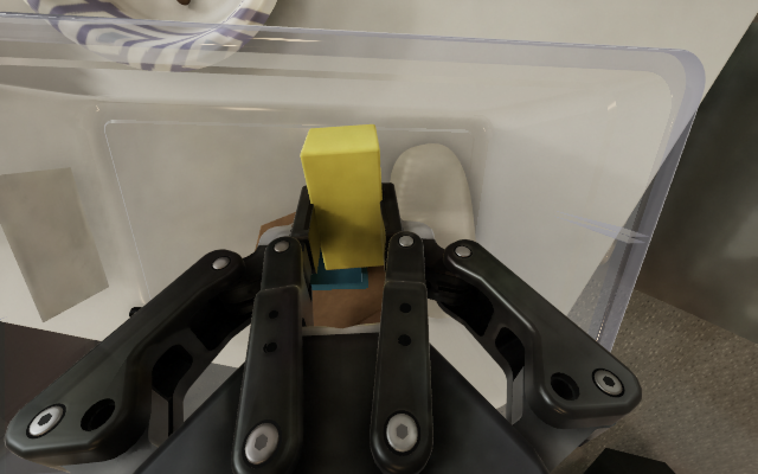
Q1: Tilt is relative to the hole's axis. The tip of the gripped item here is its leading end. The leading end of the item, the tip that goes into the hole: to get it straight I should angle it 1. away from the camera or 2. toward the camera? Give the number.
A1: 1
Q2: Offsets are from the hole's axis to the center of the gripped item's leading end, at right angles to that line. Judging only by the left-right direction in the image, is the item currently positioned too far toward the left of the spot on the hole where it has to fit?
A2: No
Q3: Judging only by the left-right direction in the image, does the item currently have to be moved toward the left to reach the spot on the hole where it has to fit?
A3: Yes
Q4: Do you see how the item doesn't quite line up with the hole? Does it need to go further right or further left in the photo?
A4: It needs to go further left.
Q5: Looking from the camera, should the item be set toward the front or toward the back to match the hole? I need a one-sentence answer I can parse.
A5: It should be set toward the back.
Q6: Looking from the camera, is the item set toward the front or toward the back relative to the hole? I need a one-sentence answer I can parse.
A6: It is set toward the front.
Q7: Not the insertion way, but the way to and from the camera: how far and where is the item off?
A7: 3 mm too close to the camera
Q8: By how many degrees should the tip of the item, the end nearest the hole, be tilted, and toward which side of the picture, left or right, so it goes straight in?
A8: 3° to the left
